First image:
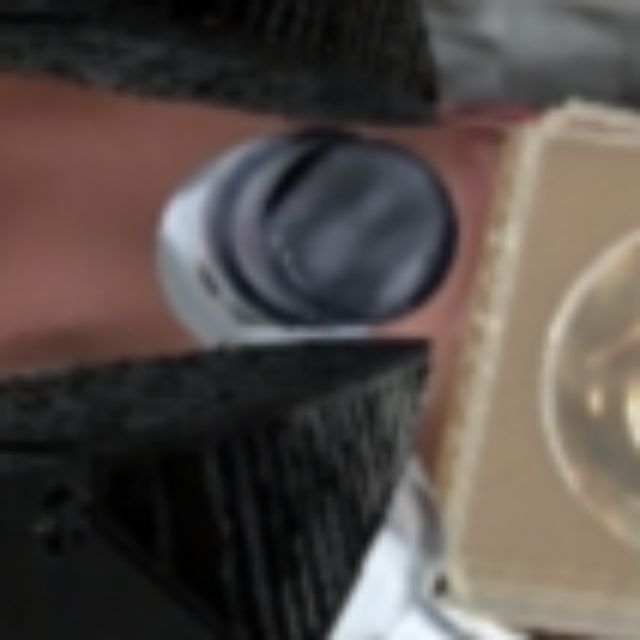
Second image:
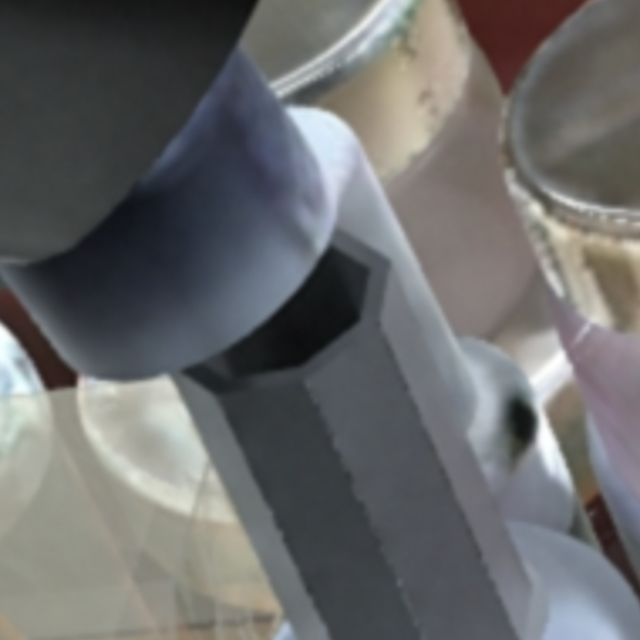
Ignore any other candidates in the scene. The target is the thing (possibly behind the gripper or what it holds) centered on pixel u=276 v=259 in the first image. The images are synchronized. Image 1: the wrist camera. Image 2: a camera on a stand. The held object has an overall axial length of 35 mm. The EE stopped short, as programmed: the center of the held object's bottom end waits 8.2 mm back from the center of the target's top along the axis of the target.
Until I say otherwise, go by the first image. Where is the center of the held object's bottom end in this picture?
[301, 227]
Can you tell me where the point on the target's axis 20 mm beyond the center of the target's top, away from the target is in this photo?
[273, 263]
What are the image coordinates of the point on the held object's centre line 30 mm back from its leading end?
[355, 232]
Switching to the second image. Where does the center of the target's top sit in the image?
[276, 310]
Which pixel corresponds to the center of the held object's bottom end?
[194, 263]
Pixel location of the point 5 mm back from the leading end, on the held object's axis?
[156, 209]
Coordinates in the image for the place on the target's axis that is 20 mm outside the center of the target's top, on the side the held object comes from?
[172, 81]
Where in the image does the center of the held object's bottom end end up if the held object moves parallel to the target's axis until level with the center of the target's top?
[237, 355]
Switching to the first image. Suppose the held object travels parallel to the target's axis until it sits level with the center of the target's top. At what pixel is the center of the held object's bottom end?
[302, 226]
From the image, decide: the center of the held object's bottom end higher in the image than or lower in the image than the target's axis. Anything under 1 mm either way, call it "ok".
Higher
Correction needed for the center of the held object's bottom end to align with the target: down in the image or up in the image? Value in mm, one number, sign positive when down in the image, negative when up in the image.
4
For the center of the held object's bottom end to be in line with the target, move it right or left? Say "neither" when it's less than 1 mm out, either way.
Left
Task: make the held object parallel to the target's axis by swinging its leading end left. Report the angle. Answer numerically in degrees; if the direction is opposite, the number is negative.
-9
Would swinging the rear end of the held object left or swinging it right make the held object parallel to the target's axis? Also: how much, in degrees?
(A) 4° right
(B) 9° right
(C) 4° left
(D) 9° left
D
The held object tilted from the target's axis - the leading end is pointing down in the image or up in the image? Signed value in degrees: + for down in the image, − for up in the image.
-1
